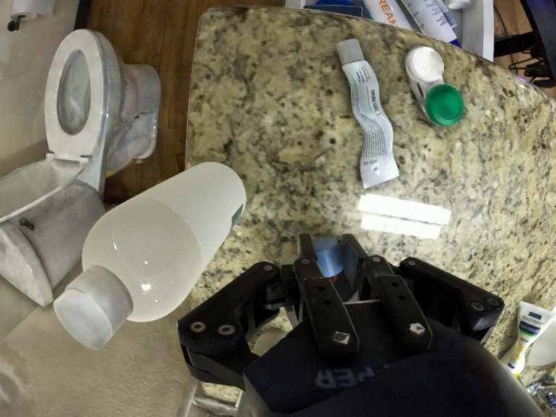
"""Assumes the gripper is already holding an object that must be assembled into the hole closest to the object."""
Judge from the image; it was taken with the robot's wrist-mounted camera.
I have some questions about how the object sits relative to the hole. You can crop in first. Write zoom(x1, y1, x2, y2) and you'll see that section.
zoom(270, 250, 370, 350)
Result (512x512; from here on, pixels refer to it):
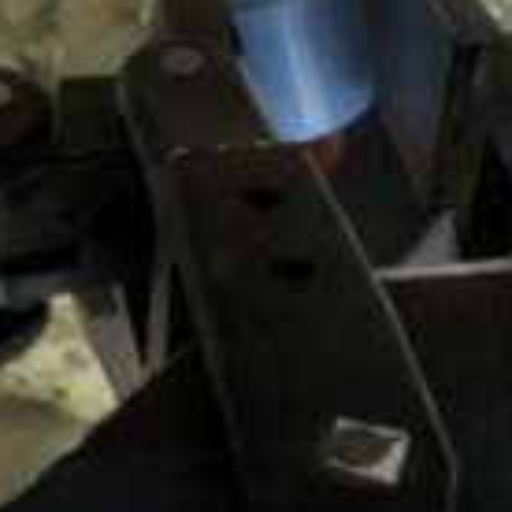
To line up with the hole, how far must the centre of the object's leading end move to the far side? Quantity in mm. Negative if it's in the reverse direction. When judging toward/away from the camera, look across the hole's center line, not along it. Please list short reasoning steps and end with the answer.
Leading end at x=301, y=99, hole at x=261, y=155
Gap along the axis ≈ 9.0 mm
Pushed straight in, it lands at x=314, y=153
Its miss has a component of 12.0 px to the near side
Scale that way ≈ 4.19 px/mm
Offset = 12.0 / 4.19 = 2.9 mm
So: 2.9
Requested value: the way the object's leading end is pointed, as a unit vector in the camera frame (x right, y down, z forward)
[0.29, 0.92, 0.24]
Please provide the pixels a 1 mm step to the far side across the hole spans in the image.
4.1
